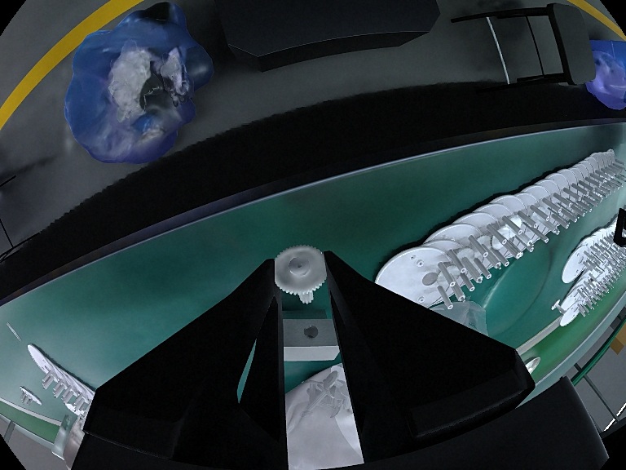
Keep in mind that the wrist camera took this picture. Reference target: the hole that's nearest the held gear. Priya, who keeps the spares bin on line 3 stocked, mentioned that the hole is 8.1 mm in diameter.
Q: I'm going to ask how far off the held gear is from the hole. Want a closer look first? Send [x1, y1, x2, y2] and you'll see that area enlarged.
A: [260, 250, 360, 350]
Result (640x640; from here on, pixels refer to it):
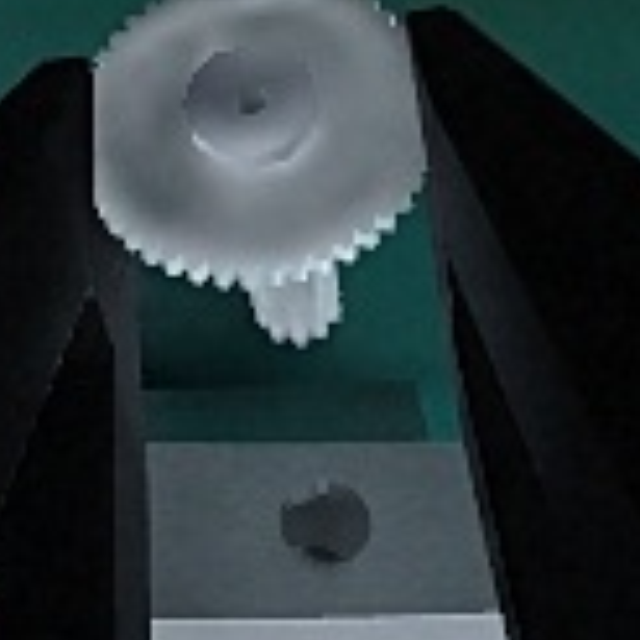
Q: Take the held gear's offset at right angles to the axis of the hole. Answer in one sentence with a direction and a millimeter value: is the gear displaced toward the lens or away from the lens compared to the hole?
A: It is displaced 2.1 mm away from the lens.
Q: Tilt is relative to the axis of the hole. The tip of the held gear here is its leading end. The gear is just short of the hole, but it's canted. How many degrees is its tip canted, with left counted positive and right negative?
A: -9°
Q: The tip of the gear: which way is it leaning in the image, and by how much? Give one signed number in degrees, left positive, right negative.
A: -9°
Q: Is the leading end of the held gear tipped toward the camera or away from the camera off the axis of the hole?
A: away
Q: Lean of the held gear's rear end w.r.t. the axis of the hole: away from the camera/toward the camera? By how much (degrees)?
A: 5 degrees toward
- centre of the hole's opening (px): [325, 522]
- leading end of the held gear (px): [298, 307]
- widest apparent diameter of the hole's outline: 93 px
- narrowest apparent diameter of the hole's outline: 83 px
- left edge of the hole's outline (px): [279, 514]
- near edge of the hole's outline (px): [317, 565]
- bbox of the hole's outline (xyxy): [279, 480, 371, 565]
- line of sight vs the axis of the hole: 22 degrees
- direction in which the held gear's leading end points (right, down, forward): [0.08, 0.63, 0.77]
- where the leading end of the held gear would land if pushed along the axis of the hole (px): [270, 490]
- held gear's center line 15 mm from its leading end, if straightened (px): [316, 193]
